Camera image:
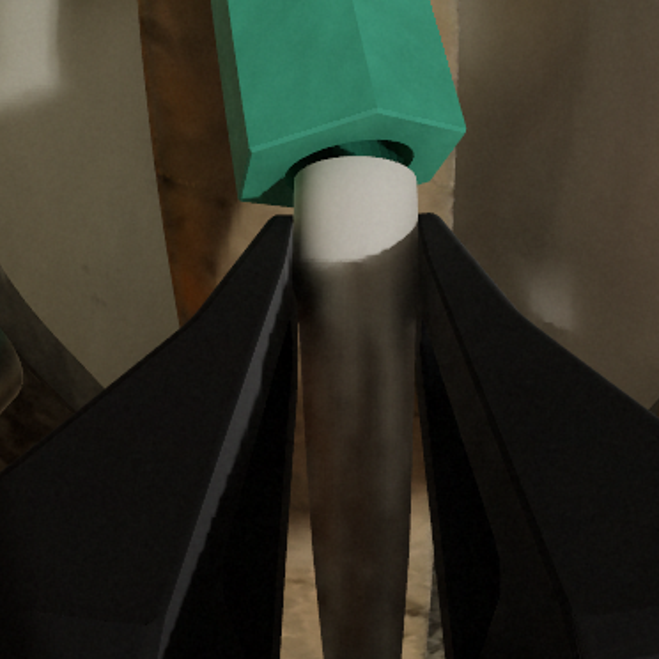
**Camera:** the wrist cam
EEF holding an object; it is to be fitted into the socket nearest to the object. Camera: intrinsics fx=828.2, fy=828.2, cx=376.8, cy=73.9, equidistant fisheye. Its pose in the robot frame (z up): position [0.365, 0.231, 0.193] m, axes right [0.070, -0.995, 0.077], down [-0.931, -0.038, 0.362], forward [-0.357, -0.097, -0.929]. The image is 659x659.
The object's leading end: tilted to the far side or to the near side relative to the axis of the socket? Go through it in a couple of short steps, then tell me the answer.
If it were straight, the object would be seen about 70° from end-on
It's seen about 66° from end-on
Its tail end leans 70 - 66 = 4° to the near side, so its leading end points to the far side
So: far side
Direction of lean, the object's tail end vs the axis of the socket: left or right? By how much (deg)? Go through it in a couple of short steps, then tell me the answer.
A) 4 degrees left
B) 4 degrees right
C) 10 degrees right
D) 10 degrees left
Leading end at (355, 183)
50 mm back along its center line: (361, 558)
If it were straight, that would be at (436, 547)
The difference has a component of 74.9 px left
At about 8.27 px/mm, that's 74.9 / 8.27 = 9.1 mm
Its tail end leans asin(9.1 / 50) = 10° that way, so its leading end points right
So: D
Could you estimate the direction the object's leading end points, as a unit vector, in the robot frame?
[0.60, 0.00, -0.80]
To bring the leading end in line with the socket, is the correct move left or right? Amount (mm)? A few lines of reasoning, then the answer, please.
Leading end at (355, 183), socket at (349, 168)
Gap along the axis ≈ 3.1 mm
Pushed straight in, it lands at (350, 162)
Its miss has a component of 2.8 px right
Scale that way ≈ 7.13 px/mm
Offset = 2.8 / 7.13 = 0.4 mm
So: 0.4 mm left
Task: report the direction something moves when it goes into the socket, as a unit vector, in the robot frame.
[0.62, 0.19, -0.76]
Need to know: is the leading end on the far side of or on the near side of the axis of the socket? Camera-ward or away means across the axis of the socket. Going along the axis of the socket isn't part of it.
near side
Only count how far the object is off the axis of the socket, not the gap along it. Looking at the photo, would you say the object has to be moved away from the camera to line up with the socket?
Yes
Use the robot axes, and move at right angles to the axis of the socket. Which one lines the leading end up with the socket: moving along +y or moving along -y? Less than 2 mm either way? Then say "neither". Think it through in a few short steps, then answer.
Move right ≈ -0.4 mm, along [0.24, -0.97, -0.05]
Move to the far side ≈ 2.2 mm, along [-0.74, -0.15, -0.65]
y: -0.4 × -0.97 + 2.2 × -0.15 = 0.1 mm
So: neither
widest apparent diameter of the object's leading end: 122 px
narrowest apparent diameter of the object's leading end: 51 px
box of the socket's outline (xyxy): [284, 139, 413, 194]
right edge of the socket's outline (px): (414, 155)
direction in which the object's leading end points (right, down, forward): [-0.02, -0.85, 0.53]
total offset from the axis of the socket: 2.2 mm
